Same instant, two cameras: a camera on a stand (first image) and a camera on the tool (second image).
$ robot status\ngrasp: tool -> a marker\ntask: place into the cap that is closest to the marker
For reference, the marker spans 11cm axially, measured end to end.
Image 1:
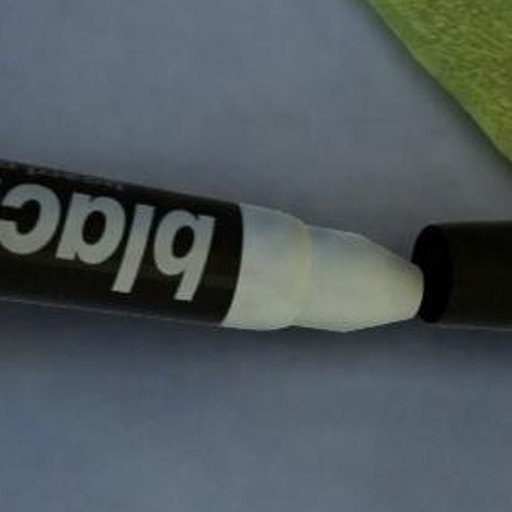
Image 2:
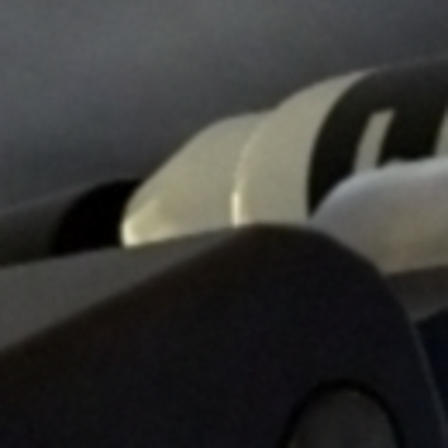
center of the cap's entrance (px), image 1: [431, 274]
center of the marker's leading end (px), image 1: [411, 292]
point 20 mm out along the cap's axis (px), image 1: [303, 272]
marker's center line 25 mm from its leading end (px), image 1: [250, 267]
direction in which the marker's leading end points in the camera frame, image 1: [0.92, 0.14, 0.37]
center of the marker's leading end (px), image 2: [170, 232]
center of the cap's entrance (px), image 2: [137, 282]
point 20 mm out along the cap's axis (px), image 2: [293, 223]
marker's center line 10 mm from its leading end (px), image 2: [250, 222]
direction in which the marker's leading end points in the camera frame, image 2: [-0.61, 0.23, 0.76]
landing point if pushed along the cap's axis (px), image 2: [153, 239]
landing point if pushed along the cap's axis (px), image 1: [425, 292]
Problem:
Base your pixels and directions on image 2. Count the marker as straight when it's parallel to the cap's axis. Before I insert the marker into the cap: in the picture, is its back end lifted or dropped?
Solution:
Dropped
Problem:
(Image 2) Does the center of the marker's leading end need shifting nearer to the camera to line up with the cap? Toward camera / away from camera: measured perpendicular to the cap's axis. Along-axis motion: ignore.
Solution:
yes
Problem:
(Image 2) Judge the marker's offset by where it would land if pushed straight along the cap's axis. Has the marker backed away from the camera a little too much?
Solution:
Yes
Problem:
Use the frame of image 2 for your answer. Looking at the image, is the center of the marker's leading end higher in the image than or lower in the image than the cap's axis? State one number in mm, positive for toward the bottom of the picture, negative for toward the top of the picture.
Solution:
-2.4
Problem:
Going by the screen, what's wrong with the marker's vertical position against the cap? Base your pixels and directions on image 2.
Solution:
It's high
